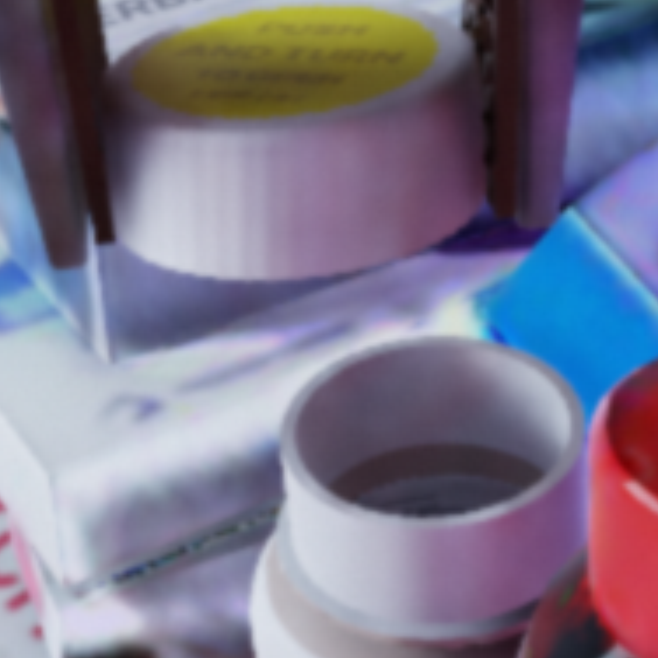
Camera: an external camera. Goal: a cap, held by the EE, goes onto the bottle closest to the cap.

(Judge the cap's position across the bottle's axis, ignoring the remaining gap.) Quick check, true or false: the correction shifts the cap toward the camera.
True
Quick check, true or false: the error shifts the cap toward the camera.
False
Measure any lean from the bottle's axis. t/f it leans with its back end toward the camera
false
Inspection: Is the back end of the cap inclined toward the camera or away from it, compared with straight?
The back end is inclined 11° away from the camera.
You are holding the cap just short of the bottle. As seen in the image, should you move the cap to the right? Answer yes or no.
Yes
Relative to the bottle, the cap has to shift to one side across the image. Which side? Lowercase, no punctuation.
right
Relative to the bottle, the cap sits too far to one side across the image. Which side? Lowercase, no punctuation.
left
